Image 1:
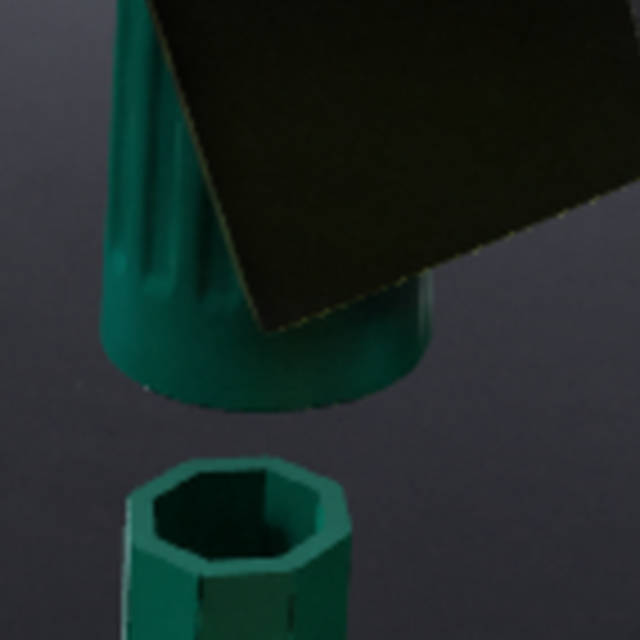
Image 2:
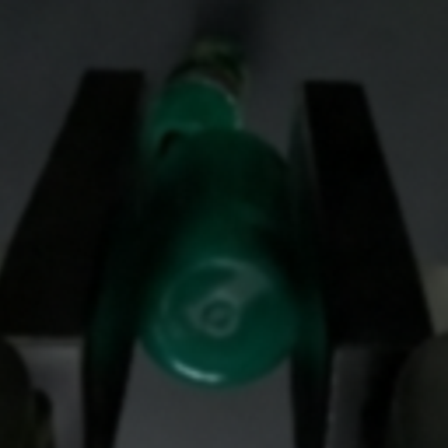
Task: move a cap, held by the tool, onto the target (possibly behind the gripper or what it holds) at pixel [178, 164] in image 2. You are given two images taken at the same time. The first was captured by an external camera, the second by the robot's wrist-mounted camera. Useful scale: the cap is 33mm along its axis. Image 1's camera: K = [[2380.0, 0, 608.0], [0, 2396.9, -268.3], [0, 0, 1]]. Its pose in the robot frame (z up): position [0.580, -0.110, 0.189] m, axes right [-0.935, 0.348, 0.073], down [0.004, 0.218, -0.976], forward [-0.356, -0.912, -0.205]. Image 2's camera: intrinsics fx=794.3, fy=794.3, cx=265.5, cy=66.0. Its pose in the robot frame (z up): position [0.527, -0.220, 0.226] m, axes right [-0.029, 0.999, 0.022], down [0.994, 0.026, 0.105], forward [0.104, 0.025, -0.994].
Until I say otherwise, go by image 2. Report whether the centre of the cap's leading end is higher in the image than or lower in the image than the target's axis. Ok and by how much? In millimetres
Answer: 0.5 mm lower

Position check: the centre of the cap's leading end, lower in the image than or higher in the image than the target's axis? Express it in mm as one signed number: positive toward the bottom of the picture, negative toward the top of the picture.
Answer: +0.5
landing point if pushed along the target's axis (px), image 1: (258, 578)

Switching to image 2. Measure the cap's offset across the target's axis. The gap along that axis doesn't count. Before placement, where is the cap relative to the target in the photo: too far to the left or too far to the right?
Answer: It's too far to the right.

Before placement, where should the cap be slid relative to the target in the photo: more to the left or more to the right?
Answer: It should be slid more to the left.
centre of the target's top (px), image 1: (239, 513)
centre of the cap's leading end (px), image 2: (223, 195)
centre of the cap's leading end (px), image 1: (269, 332)
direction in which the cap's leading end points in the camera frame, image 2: [-0.05, -0.13, 0.99]
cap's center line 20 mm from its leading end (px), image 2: (222, 256)
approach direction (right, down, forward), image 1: [-0.07, 0.98, 0.21]
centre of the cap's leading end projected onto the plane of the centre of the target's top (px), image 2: (226, 168)
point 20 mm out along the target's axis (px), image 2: (163, 205)

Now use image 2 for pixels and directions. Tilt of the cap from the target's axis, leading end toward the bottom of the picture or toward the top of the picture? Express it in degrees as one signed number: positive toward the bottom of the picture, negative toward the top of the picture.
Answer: -1

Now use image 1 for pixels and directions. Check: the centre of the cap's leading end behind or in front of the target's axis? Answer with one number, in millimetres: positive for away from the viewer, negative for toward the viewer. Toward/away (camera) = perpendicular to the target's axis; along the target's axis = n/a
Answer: -6.5

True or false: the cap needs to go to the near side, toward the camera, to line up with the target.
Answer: False
